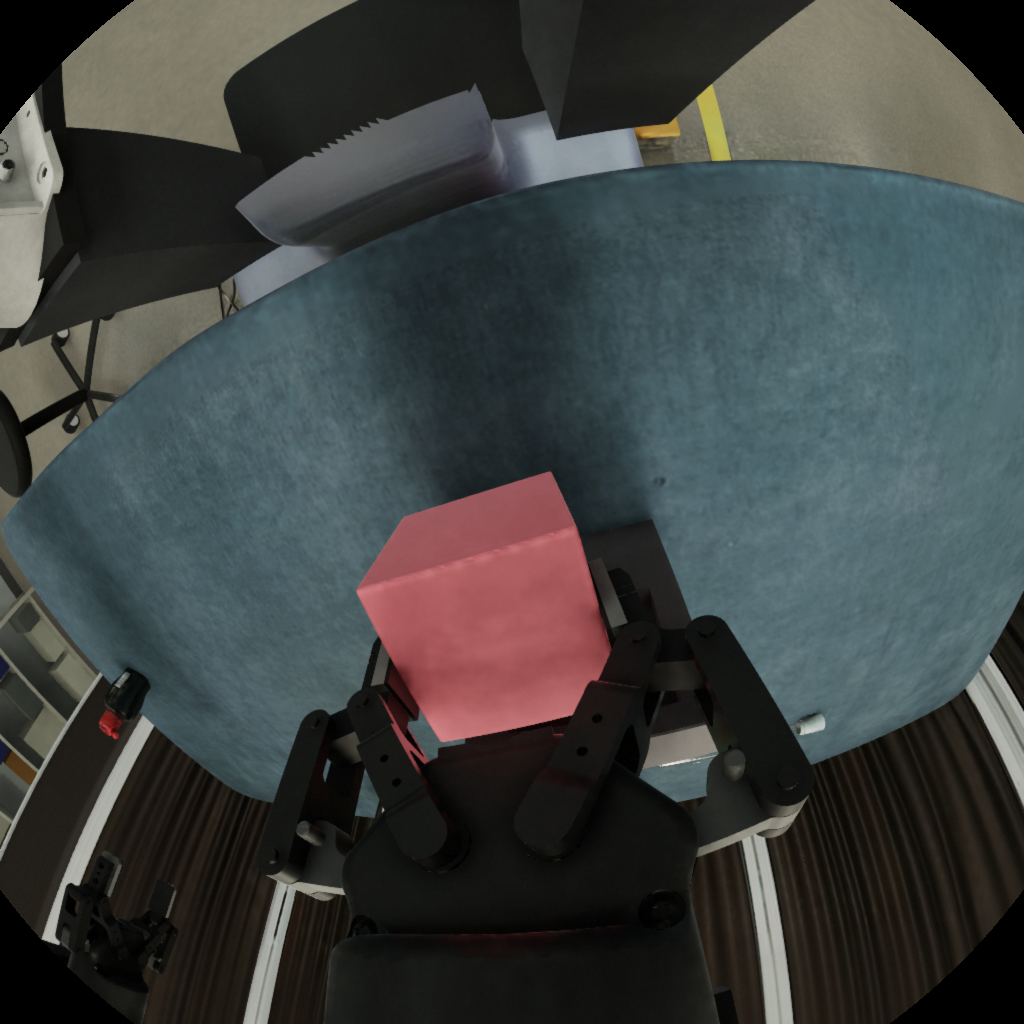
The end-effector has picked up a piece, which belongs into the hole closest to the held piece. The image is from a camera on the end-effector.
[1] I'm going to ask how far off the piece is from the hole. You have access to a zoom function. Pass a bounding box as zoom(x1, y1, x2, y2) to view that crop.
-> zoom(320, 390, 820, 890)
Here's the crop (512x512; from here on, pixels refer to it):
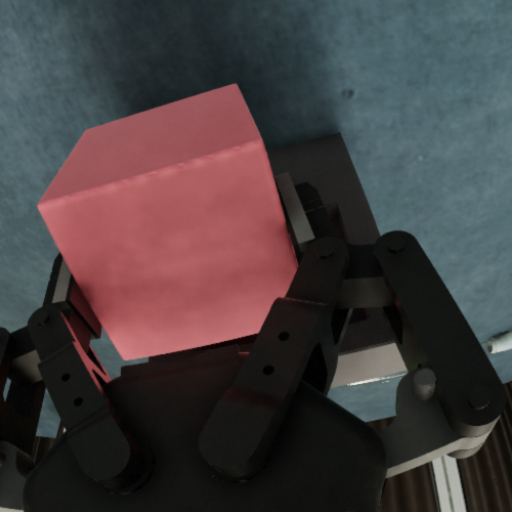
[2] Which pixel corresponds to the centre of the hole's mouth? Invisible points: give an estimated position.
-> [272, 270]
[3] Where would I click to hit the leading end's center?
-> [211, 286]
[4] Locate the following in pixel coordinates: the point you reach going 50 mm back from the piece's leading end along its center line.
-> [172, 184]
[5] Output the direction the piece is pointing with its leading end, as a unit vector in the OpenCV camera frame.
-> [0.30, 0.90, 0.30]
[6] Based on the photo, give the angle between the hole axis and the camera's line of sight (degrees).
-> 40°
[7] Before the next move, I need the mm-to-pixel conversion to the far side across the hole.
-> 1.7
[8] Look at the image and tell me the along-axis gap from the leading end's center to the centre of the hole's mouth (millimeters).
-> 9.4 mm
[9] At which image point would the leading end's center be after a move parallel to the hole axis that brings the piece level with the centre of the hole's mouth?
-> [217, 298]
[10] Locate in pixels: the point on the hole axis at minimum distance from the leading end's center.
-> [268, 257]
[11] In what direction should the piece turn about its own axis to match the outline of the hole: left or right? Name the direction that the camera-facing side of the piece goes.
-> Left
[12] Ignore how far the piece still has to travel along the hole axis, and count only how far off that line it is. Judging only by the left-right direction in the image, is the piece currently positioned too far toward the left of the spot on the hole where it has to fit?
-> Yes
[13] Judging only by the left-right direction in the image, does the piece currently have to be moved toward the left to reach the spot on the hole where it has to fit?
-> No
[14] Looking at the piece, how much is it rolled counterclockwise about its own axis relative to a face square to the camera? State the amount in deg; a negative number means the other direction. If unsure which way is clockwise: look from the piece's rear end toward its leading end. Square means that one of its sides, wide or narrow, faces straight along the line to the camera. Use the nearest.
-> -12
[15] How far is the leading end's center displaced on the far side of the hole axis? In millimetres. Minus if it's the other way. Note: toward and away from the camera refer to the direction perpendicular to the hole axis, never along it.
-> -3.1
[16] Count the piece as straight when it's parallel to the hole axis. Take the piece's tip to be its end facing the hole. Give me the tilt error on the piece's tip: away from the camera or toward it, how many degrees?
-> Toward the camera, 12°
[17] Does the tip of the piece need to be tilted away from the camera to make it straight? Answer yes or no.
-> yes
